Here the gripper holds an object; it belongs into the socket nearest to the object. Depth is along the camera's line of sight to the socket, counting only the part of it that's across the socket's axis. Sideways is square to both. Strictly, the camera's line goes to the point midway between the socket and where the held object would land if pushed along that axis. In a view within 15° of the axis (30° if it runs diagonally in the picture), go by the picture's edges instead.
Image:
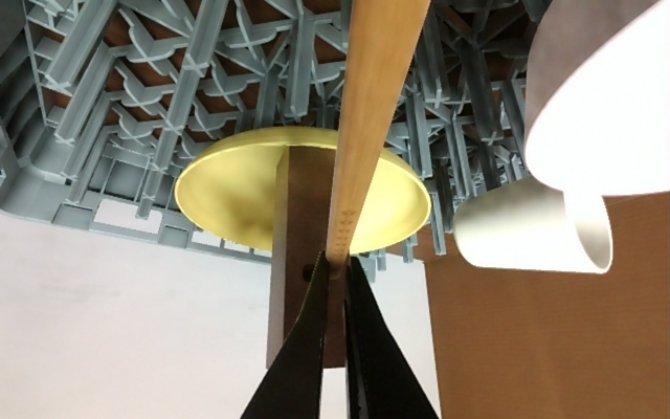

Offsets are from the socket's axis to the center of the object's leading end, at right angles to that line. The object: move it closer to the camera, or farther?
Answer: Closer

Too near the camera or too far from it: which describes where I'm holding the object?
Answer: Too far from it.

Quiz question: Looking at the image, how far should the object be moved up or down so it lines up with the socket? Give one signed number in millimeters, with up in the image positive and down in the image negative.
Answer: +4.8 mm

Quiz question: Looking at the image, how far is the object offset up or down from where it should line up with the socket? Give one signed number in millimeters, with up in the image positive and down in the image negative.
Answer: -4.8 mm

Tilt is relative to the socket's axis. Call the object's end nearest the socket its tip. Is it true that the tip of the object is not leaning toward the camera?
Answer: Yes

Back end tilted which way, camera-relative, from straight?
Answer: Toward the camera.

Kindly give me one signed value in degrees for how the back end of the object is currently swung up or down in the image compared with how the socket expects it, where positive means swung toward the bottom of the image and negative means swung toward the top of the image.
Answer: -10.6°
